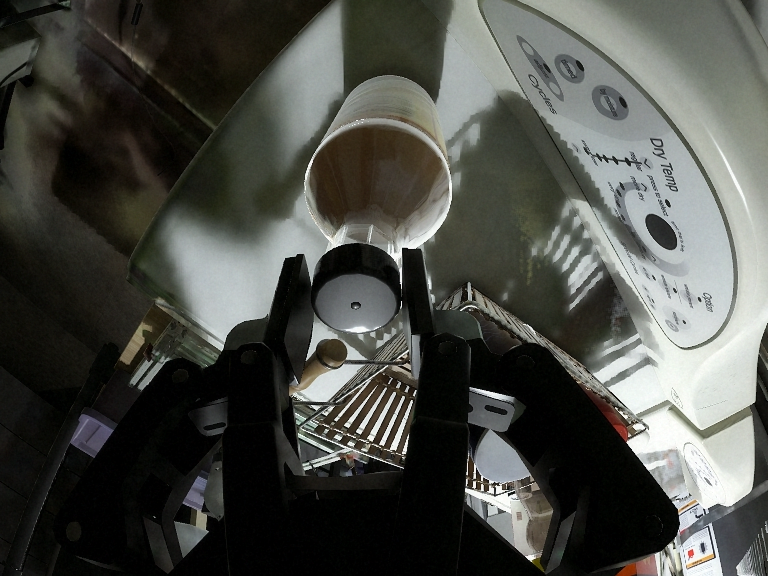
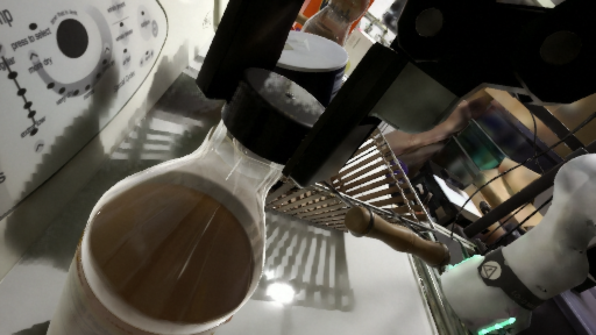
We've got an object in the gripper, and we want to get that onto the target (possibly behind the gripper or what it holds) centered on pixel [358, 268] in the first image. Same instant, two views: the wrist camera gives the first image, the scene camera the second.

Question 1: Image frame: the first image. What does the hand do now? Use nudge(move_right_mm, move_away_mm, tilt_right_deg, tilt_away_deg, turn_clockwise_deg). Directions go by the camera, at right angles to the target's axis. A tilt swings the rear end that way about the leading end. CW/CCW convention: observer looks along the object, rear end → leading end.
nudge(-0.2, -2.1, -5, 1, 0)
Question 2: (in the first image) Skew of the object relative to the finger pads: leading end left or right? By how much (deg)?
right, 1.2 degrees
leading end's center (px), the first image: x=356, y=278
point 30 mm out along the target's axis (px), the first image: x=345, y=333
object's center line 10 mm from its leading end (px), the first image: x=355, y=298
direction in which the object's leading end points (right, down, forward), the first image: [-0.01, -0.66, 0.75]
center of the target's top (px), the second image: x=258, y=139
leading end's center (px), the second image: x=268, y=132
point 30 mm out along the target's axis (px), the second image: x=317, y=57
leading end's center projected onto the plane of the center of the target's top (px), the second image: x=263, y=139
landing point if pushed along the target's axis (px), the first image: x=358, y=272
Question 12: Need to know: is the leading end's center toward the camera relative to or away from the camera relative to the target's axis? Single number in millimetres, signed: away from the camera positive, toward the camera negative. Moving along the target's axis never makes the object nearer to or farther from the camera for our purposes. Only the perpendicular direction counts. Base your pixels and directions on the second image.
1.7
